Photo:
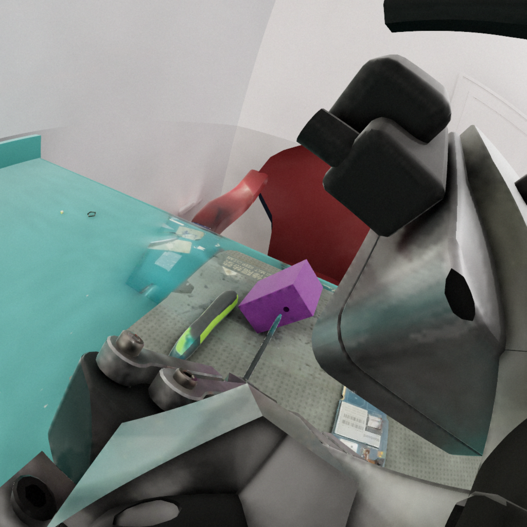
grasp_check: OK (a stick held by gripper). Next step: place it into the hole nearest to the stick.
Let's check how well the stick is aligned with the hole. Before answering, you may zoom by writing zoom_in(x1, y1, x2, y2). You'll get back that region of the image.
zoom_in(230, 290, 330, 390)
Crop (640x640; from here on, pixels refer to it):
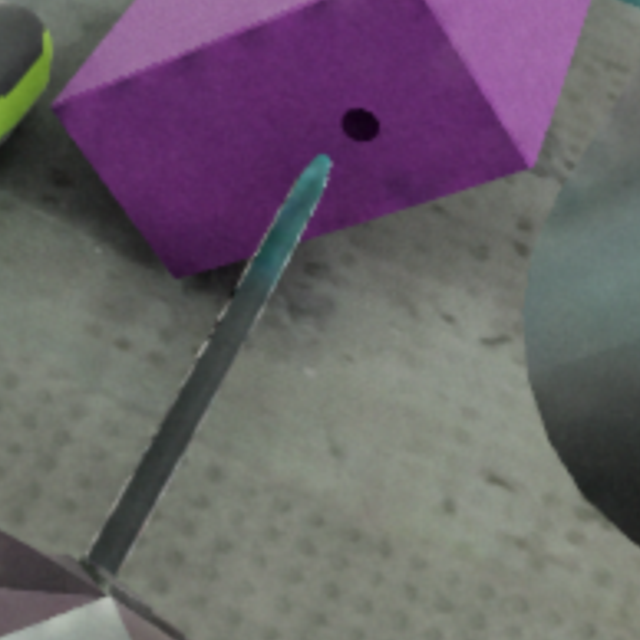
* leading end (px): (323, 160)
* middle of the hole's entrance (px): (360, 125)
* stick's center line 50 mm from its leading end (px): (141, 493)
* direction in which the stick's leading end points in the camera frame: [0.40, -0.55, 0.73]
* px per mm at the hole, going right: 8.2
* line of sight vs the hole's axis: 39°
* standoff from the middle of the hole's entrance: 6.5 mm
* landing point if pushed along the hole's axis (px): (339, 129)
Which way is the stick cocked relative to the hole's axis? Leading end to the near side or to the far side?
near side
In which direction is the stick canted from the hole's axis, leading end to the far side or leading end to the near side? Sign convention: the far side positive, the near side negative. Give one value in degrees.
-10
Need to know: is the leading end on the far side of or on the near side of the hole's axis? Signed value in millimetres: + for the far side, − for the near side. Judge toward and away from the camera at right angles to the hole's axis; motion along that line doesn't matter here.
2.1
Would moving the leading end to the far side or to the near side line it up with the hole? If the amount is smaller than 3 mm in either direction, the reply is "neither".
neither
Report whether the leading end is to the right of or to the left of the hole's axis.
left
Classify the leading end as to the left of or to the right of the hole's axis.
left
